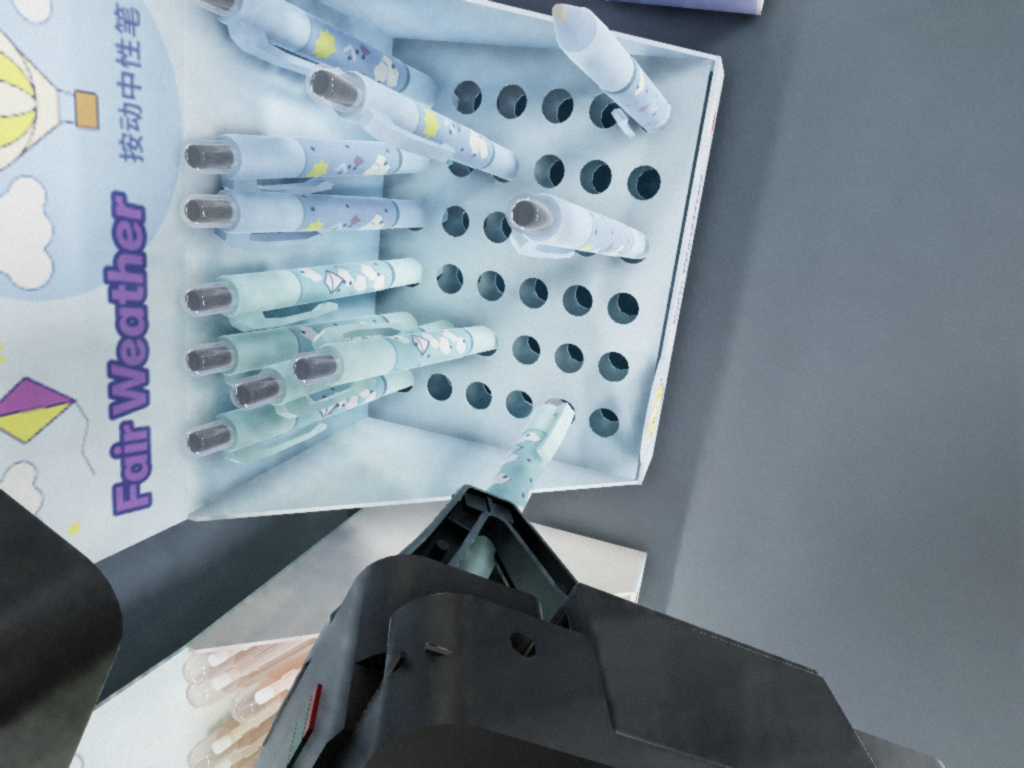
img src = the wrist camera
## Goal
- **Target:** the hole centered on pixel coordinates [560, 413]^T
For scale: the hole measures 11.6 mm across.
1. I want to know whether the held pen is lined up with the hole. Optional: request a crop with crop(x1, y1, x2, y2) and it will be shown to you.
crop(510, 340, 650, 480)
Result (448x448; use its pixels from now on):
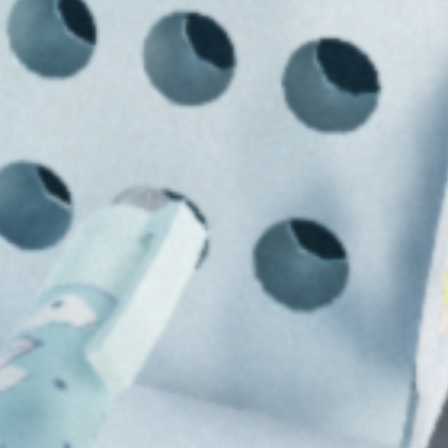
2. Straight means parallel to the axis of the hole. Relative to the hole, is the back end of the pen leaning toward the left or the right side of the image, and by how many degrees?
Toward the right side, 4.8 degrees
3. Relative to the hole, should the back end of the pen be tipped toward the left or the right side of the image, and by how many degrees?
Toward the left side, 4.8 degrees
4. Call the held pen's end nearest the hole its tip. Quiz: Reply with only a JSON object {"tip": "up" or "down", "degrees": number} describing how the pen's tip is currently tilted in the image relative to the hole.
{"tip": "up", "degrees": 1.8}
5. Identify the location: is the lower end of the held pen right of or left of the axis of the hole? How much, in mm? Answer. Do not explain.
Right, 4 mm
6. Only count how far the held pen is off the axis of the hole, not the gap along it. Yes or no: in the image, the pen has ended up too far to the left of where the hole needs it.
No
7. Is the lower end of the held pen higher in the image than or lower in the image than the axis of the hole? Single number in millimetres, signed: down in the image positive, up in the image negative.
-9
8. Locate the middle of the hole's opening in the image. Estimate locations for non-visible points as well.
(161, 236)
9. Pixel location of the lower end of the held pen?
(146, 217)
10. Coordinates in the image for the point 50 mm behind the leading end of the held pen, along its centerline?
(48, 392)
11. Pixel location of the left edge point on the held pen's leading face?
(108, 215)
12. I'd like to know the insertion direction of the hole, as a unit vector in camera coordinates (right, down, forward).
[0.31, -0.25, 0.92]
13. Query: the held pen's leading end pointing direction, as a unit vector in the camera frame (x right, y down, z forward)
[0.23, -0.28, 0.93]
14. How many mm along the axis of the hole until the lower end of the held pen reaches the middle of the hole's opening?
22 mm
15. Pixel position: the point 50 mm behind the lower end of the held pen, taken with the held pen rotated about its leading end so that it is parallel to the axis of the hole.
(3, 371)
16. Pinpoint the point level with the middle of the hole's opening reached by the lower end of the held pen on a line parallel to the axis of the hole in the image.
(193, 166)
